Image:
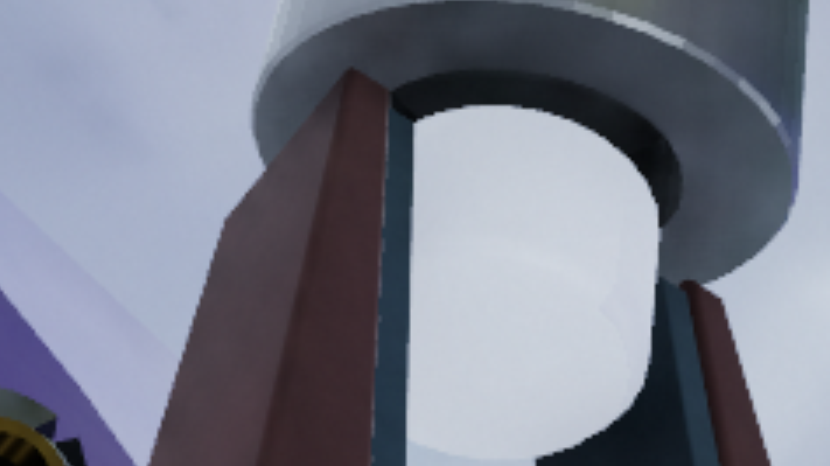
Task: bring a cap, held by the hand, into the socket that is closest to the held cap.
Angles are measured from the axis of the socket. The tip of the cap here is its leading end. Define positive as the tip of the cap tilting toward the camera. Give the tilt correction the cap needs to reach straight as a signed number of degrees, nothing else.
15

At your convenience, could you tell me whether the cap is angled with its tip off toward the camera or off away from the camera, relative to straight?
Away
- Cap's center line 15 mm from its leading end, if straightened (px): [482, 367]
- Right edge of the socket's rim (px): [686, 198]
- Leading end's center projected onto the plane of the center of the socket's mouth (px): [511, 187]
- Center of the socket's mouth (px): [518, 170]

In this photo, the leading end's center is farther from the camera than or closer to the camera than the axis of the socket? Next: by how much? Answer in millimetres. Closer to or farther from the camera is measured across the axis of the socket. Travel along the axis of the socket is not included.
Farther, 3.0 mm

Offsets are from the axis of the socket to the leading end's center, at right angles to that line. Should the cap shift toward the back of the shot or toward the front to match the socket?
Toward the front
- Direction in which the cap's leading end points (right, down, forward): [0.14, -0.64, 0.75]

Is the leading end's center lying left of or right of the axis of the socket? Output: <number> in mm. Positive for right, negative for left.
-0.4

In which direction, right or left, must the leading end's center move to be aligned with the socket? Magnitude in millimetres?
Right, 0.4 mm
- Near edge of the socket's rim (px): [534, 72]
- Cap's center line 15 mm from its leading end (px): [487, 342]
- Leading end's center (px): [506, 221]
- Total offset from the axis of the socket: 3.0 mm
